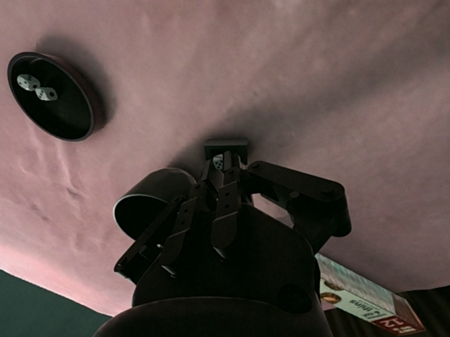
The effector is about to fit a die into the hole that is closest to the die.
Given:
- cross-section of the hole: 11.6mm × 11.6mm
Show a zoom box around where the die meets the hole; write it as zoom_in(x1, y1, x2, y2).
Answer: zoom_in(160, 100, 260, 200)
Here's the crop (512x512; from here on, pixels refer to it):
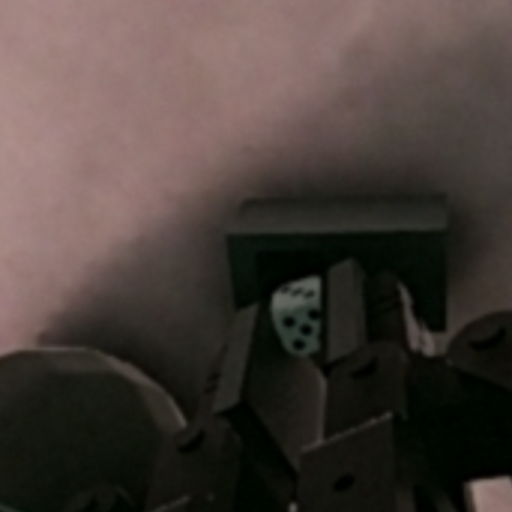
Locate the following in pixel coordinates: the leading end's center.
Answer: [308, 302]
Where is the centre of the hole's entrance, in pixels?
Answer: [291, 282]
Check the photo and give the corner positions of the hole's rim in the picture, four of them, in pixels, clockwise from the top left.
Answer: [259, 256], [318, 255], [323, 308], [266, 308]
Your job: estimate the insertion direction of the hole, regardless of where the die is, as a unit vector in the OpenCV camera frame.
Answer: [0.12, -0.50, 0.86]
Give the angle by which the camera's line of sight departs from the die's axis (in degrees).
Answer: 28
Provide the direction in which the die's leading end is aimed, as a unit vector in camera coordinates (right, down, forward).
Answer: [0.01, -0.52, 0.85]
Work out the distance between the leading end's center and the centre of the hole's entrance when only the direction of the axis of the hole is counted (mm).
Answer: 3.9
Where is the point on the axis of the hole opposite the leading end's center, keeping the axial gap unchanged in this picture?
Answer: [288, 291]
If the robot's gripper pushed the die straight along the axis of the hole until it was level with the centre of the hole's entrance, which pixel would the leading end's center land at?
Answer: [310, 293]
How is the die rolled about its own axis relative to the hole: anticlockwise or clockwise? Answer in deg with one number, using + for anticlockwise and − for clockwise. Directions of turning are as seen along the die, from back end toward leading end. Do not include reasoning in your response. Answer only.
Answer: 15
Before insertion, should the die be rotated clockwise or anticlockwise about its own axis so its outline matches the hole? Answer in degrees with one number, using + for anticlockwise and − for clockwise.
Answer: -15
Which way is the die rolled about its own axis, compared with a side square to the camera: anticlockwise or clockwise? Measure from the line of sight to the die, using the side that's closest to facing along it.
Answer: Anticlockwise
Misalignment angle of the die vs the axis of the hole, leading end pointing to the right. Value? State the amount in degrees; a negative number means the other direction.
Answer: -6
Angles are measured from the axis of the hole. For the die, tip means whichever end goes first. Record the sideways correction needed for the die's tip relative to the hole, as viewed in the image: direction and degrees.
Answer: Right, 6°
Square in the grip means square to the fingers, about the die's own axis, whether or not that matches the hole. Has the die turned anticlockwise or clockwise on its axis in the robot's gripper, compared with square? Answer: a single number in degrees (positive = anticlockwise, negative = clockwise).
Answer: -8
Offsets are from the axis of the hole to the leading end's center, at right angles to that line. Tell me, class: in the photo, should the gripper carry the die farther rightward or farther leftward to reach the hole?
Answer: It should carry it farther leftward.
